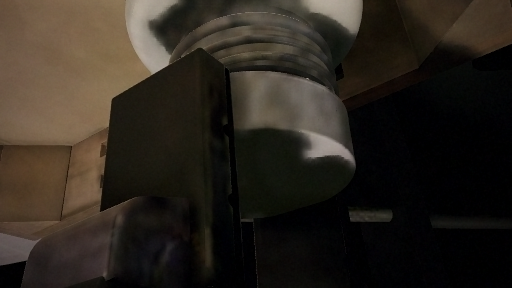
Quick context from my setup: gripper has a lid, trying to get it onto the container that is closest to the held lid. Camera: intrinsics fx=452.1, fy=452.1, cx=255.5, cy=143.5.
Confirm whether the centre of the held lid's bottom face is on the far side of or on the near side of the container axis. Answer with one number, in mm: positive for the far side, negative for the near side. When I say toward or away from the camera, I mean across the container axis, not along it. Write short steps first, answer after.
Leading end at [248, 132], container at [255, 117]
Gap along the axis ≈ 4.6 mm
Pushed straight on, it lands at [247, 113]
Its miss has a component of 4.7 px to the near side
Scale that way ≈ 2.68 px/mm
Offset = 4.7 / 2.68 = 1.8 mm
Final answer: -1.8

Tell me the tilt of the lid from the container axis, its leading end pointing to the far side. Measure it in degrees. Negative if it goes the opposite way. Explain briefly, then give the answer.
Leading end at [248, 132]
10 mm back along its center line: [252, 177]
If it were straight, that would be at [252, 176]
The difference has a component of 0.4 px to the far side
At about 2.33 px/mm, that's 0.4 / 2.33 = 0.2 mm
Its back end leans asin(0.2 / 10) = 1° that way, so its leading end points to the near side
Final answer: -1

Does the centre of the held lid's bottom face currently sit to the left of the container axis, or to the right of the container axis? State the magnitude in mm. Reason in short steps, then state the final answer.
Leading end at [248, 132], container at [255, 117]
Gap along the axis ≈ 4.6 mm
Pushed straight on, it lands at [247, 113]
Its miss has a component of 7.4 px left
Scale that way ≈ 4.76 px/mm
Offset = 7.4 / 4.76 = 1.6 mm
Final answer: left, 1.6 mm

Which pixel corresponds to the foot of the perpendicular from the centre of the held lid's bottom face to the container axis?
[256, 136]

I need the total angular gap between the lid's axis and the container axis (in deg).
1°
